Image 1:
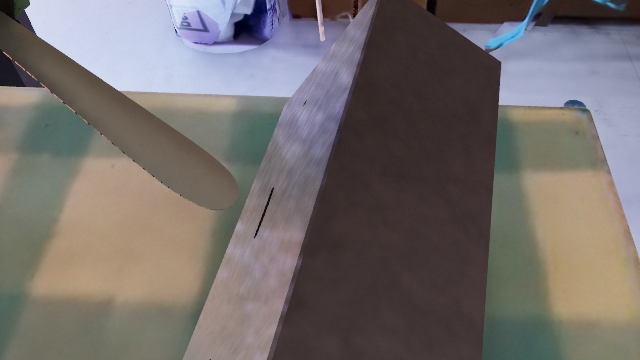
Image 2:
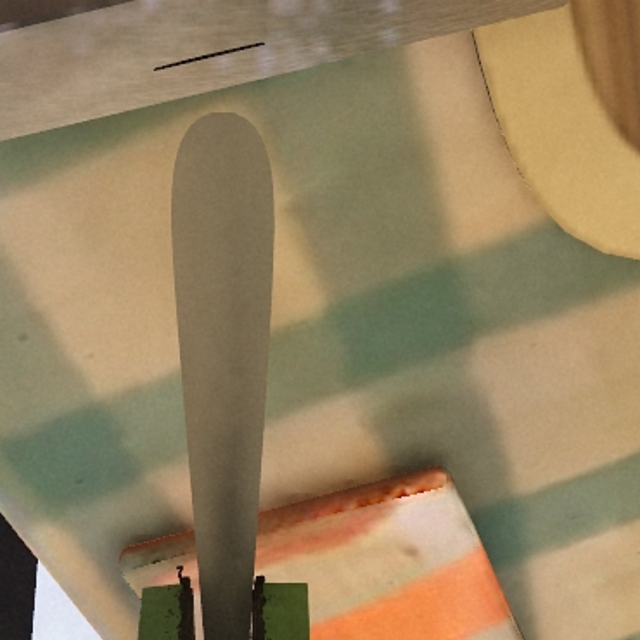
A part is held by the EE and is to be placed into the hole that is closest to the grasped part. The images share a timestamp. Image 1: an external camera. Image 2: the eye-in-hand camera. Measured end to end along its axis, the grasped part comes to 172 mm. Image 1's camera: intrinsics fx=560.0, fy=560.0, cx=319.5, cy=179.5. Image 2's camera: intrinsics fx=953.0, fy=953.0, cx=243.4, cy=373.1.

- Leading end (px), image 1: [234, 201]
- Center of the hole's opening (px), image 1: [264, 211]
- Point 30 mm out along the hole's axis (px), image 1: [157, 155]
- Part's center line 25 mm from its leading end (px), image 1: [154, 145]
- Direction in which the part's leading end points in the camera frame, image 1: [0.81, 0.58, 0.05]
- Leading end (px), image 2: [221, 112]
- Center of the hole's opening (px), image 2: [209, 56]
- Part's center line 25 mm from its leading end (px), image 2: [223, 282]
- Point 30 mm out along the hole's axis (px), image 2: [256, 261]
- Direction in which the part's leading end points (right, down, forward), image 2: [-0.01, -0.98, -0.21]
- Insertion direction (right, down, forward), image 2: [-0.23, -0.97, -0.11]
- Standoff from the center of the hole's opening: 0.77 cm
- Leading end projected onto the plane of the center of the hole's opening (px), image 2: [209, 59]
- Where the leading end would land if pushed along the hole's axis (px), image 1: [260, 215]

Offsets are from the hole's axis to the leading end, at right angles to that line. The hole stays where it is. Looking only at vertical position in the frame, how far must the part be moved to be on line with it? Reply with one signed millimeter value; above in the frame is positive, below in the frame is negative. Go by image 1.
+1.4 mm

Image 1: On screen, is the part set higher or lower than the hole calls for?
lower

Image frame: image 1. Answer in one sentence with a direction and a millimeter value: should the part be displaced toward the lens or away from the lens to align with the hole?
It should be displaced 2.2 mm toward the lens.

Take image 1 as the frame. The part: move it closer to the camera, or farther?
Closer

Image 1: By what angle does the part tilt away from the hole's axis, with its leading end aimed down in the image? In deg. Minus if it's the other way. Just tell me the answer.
7.6

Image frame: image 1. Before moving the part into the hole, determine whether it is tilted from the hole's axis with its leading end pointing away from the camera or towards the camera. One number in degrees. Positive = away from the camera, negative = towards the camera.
-11.7

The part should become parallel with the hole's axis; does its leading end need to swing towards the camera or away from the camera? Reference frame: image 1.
Away

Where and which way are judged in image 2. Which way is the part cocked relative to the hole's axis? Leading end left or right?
Right
